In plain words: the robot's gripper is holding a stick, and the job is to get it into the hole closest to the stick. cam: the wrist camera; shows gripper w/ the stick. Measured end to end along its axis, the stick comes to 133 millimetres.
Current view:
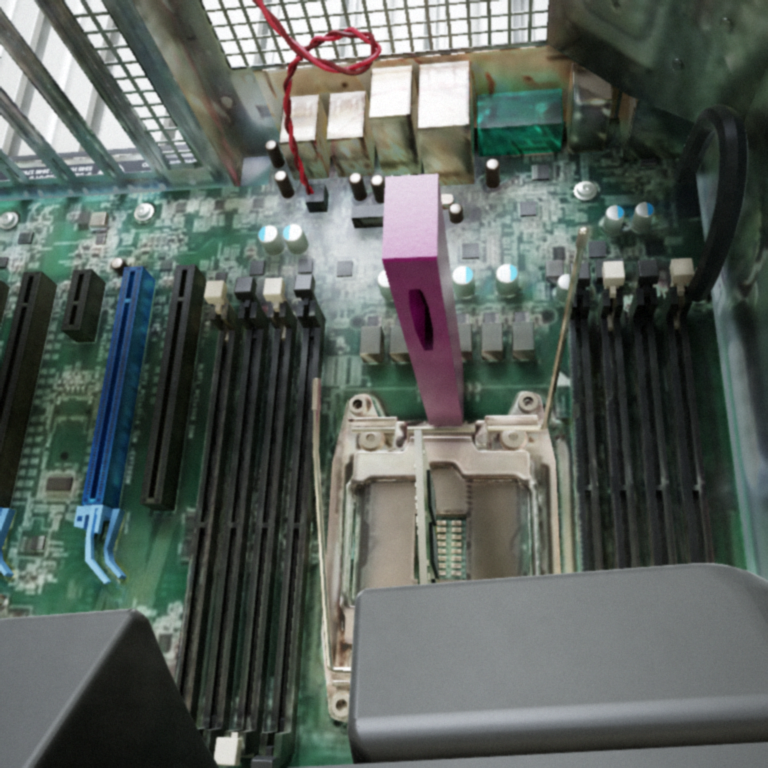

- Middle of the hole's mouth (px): (422, 322)
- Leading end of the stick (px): (425, 463)
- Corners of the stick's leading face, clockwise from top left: (414, 430), (421, 429), (435, 491), (428, 491)
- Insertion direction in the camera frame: [0.04, -0.93, 0.36]
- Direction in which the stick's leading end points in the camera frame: [-0.01, -0.86, 0.51]
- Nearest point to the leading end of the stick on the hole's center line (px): (419, 470)
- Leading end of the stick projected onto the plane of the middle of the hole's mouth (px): (428, 311)

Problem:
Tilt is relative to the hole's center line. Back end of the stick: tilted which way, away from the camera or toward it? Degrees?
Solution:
Toward the camera, 9°

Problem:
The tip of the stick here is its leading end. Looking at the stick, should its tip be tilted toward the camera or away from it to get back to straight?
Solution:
toward

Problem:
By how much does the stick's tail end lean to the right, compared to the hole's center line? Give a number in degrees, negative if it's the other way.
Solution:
3

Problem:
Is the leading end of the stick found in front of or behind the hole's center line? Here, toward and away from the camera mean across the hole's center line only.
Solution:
In front

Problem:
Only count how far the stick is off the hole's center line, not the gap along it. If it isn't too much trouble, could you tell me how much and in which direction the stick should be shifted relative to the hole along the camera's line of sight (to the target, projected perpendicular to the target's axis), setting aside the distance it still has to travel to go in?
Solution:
6 mm away from the camera
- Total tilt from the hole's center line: 10°
